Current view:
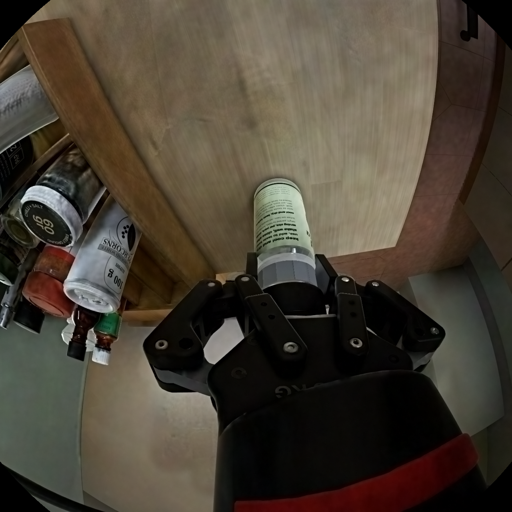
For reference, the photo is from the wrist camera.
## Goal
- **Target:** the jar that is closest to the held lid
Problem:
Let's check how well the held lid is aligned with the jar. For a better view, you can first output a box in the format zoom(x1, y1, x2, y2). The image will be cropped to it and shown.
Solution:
zoom(240, 250, 350, 360)
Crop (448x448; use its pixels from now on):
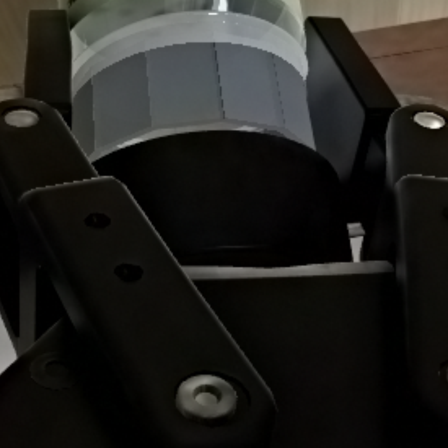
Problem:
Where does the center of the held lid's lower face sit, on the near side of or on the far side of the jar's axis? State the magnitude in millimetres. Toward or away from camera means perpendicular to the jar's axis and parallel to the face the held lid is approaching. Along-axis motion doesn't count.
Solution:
2.0 mm to the near side
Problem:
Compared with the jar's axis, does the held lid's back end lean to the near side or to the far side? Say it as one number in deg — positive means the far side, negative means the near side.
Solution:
-4.3
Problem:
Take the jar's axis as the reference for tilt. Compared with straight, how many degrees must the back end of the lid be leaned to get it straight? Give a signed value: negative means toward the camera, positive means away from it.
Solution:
+4.3°
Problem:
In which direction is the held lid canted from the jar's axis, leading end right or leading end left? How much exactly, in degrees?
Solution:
0.1° right
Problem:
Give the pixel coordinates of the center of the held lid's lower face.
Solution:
(197, 209)
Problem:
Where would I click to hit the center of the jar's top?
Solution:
(195, 180)
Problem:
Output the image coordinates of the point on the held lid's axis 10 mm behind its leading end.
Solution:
(202, 262)
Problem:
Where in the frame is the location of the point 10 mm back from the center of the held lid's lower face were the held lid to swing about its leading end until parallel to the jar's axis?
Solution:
(202, 264)
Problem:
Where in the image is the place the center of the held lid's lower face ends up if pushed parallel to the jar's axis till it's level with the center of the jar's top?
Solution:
(193, 175)
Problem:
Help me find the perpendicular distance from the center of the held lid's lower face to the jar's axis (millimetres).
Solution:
2.0
